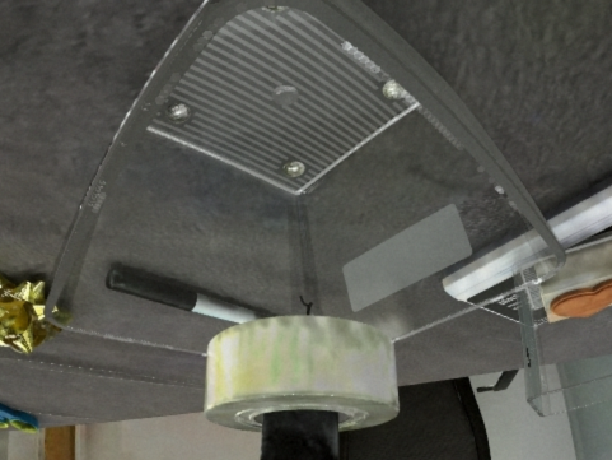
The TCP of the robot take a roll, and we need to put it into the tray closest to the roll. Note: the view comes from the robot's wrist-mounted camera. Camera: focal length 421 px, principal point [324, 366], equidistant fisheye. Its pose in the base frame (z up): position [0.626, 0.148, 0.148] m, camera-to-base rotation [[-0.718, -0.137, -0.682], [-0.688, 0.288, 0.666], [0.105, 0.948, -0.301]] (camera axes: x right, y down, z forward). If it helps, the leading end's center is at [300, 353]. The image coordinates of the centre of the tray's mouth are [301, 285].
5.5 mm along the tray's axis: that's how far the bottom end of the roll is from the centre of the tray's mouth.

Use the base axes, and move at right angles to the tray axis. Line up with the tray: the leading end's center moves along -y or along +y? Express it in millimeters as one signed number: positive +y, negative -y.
-23
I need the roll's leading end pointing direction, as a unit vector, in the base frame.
[-0.06, -0.05, -1.00]
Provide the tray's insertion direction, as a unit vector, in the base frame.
[0.00, 0.00, -1.00]
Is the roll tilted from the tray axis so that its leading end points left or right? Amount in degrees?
right, 4.4°
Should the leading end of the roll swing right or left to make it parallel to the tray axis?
left
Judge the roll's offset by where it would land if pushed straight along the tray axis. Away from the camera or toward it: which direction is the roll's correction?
Toward the camera.
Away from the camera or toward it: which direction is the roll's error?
Away from the camera.
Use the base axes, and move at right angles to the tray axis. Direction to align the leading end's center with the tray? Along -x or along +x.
+x
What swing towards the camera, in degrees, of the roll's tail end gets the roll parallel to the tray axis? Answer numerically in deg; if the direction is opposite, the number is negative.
-0.2
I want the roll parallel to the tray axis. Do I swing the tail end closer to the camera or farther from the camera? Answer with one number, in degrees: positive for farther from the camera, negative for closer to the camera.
0.2
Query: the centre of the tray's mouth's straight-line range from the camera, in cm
9.6 cm
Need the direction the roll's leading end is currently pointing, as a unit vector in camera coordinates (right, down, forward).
[-0.03, -0.95, 0.31]
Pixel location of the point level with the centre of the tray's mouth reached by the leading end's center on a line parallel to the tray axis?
[299, 335]
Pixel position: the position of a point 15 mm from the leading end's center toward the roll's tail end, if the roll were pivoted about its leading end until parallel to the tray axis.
[305, 404]
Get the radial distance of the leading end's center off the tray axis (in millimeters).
30 mm
